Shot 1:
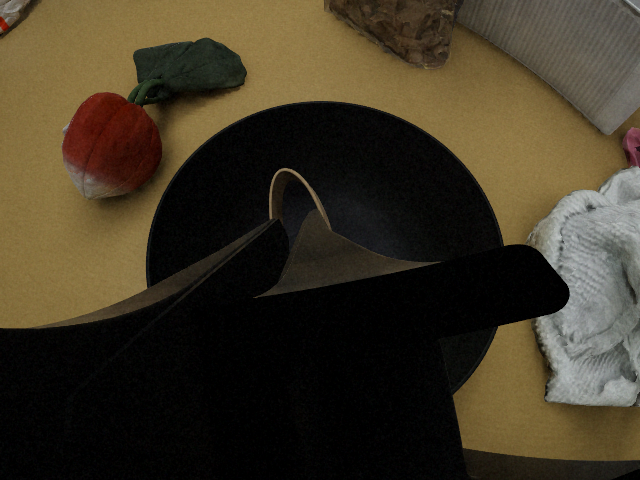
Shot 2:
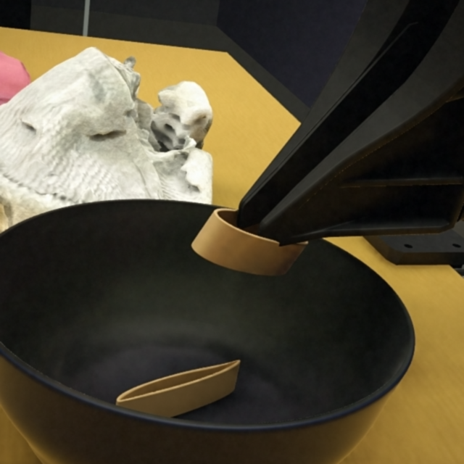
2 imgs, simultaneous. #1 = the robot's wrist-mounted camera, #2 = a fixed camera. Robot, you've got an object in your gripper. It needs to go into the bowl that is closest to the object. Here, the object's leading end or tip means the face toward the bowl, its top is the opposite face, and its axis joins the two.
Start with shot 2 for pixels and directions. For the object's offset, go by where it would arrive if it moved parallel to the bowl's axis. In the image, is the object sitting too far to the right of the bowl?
Yes
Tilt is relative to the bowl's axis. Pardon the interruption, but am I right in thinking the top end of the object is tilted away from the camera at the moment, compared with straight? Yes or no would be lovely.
Yes
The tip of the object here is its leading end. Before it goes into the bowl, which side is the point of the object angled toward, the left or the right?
It's angled toward the left.
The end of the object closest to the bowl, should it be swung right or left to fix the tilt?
It should be swung right.
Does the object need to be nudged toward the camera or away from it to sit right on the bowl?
Away from it
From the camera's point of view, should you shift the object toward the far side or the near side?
The far side
